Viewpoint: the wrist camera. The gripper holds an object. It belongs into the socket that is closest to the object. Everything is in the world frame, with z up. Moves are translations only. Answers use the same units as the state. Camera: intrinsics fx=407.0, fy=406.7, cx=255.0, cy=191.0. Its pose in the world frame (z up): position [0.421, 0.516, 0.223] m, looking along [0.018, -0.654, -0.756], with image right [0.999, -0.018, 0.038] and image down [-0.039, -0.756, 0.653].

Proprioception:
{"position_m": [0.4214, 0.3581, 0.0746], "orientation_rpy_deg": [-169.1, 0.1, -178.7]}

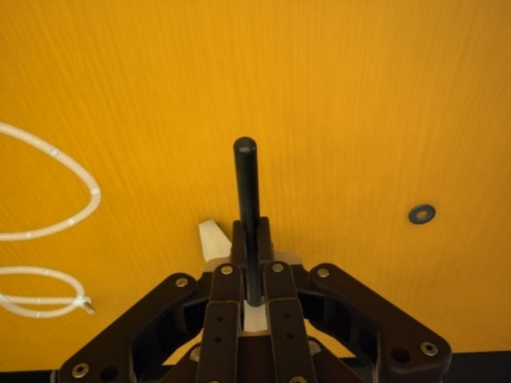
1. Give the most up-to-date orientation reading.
[-169.1, 0.1, -178.7]

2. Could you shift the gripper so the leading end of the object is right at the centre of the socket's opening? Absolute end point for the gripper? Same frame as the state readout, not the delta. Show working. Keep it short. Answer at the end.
Now at [0.4214, 0.3581, 0.0746]
Move by [0.0000, -0.0022, -0.0016]
x: 0.4214 + 0.0000 = 0.4214
y: 0.3581 - 0.0022 = 0.3559
z: 0.0746 - 0.0016 = 0.0730
Answer: [0.4214, 0.3559, 0.0730]
